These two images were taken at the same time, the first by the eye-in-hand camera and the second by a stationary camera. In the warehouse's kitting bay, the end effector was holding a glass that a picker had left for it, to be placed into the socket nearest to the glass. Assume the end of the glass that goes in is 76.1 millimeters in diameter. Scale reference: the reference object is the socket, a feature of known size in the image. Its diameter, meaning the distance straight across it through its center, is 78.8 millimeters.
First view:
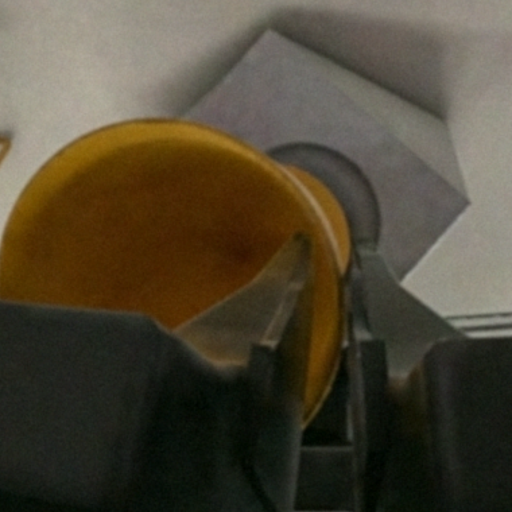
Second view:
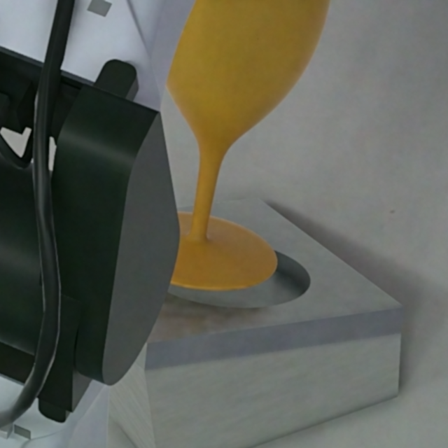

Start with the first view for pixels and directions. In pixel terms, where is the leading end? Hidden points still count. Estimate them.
(268, 243)
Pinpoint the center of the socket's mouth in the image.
(299, 222)
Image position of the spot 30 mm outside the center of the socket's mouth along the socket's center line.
(287, 223)
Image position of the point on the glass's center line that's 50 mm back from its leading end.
(249, 254)
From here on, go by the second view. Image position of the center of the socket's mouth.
(225, 272)
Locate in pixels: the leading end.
(194, 252)
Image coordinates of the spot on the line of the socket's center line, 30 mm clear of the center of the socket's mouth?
(232, 212)
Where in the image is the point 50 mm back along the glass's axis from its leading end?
(211, 153)
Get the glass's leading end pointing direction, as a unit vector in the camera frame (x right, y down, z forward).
[-0.14, 0.87, 0.46]
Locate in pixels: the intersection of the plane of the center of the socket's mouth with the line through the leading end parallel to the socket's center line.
(192, 273)
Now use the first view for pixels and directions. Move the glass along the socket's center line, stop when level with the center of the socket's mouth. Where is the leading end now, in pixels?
(273, 242)
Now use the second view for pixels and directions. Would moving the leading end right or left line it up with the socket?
Right
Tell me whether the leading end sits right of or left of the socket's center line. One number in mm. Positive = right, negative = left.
-15.2
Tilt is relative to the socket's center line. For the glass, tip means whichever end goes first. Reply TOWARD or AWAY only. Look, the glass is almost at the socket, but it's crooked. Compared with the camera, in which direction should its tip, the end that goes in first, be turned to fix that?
TOWARD
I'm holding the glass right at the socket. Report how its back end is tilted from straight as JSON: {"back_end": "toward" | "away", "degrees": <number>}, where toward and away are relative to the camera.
{"back_end": "toward", "degrees": 3}
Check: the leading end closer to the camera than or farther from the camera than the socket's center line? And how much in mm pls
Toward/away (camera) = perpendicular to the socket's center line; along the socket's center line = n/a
Closer, 6.0 mm
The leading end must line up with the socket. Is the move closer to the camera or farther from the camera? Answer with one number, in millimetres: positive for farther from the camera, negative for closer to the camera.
+6.0
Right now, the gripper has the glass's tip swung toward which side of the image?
Left
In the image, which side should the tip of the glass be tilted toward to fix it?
Right
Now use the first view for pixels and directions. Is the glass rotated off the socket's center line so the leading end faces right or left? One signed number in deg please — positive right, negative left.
-4
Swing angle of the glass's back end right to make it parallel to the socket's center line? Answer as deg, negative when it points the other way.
-4
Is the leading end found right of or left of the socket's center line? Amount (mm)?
Left, 12.8 mm
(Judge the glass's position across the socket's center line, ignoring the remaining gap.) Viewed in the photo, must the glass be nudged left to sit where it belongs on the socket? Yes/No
No
